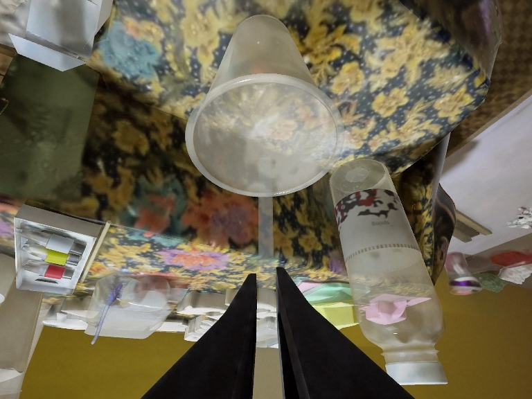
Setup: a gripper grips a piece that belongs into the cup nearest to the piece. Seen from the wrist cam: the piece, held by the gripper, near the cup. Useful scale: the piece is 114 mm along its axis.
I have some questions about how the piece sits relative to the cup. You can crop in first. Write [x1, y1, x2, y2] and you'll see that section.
[150, 10, 380, 240]
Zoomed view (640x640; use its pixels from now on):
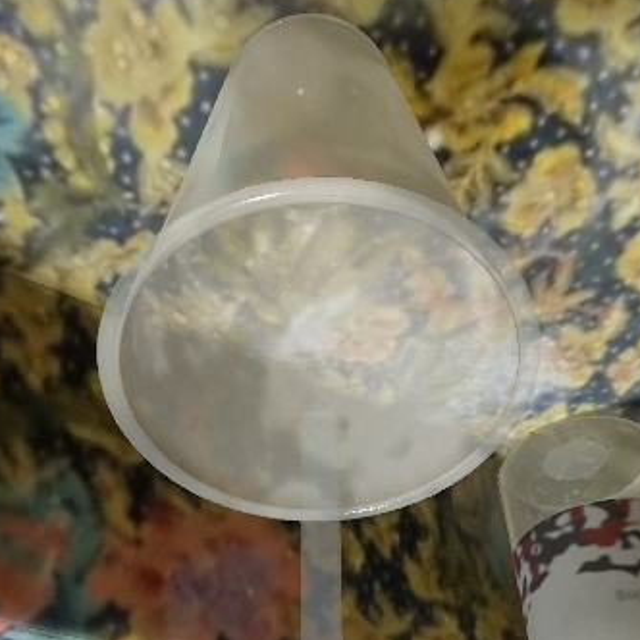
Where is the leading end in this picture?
[319, 411]
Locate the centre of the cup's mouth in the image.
[319, 393]
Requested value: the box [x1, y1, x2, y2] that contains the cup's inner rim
[118, 204, 520, 513]
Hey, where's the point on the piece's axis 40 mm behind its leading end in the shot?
[321, 611]
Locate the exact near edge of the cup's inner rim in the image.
[312, 203]
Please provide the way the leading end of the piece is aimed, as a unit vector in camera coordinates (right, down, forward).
[-0.01, -0.92, 0.38]
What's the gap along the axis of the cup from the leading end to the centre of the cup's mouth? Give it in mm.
1.8 mm
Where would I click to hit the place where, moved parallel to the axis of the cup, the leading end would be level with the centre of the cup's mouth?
[319, 404]
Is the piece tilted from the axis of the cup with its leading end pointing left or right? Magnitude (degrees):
Right, 1.2°
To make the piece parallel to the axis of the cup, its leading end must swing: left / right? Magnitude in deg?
Left, 1.2°
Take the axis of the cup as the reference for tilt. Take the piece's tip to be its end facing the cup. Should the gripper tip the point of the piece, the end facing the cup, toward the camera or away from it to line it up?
Away from it
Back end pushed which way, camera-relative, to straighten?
Toward the camera.
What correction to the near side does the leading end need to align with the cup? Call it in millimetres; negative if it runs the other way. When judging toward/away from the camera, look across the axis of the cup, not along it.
3.0
